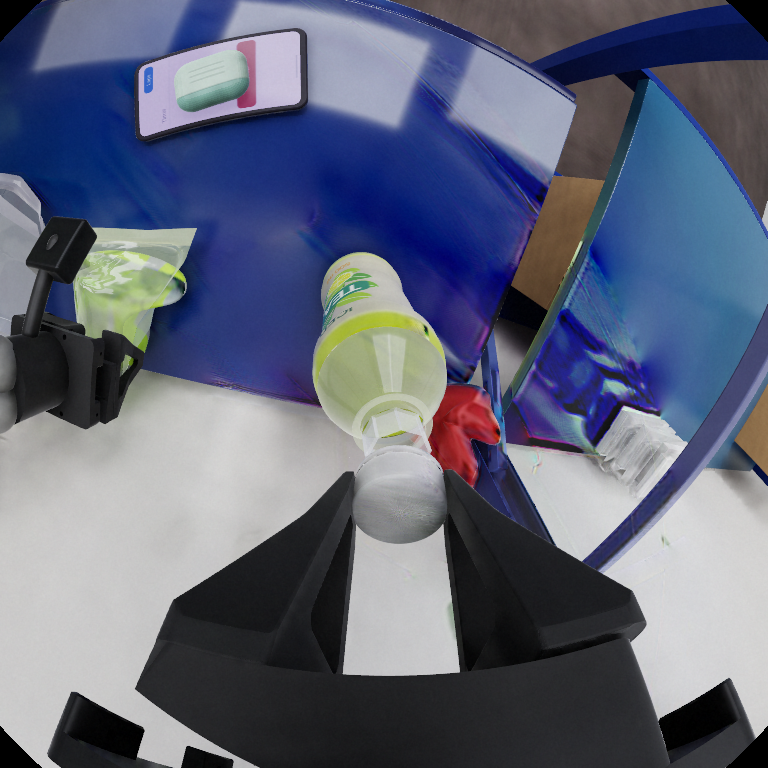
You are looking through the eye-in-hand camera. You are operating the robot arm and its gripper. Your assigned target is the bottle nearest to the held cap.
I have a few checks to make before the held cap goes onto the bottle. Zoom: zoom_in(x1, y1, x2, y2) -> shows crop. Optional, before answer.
zoom_in(330, 410, 470, 550)
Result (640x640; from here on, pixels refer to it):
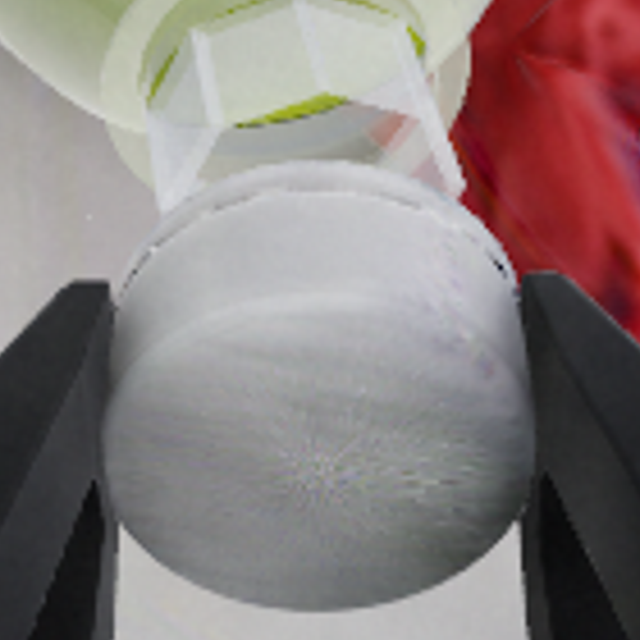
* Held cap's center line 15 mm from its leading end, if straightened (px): (355, 487)
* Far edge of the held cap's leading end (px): (349, 475)
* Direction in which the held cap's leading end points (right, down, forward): [0.03, -0.38, 0.92]
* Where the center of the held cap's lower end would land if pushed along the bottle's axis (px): (294, 230)
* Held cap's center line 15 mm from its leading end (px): (318, 465)

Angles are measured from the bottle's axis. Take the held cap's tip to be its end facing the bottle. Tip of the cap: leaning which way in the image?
Right

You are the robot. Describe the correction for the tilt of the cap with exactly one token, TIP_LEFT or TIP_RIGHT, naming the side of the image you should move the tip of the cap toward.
TIP_LEFT

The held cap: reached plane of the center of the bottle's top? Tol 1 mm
No

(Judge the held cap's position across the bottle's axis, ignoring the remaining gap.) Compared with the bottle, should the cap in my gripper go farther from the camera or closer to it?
It should go closer to the camera.
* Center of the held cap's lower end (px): (318, 331)
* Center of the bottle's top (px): (316, 198)

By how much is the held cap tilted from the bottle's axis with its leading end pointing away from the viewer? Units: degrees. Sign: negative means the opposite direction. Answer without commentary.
+11

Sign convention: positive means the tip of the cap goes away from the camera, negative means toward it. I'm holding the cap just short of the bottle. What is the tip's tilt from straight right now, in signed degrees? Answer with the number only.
11
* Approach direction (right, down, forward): [-0.14, -0.53, 0.84]
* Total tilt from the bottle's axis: 14 degrees
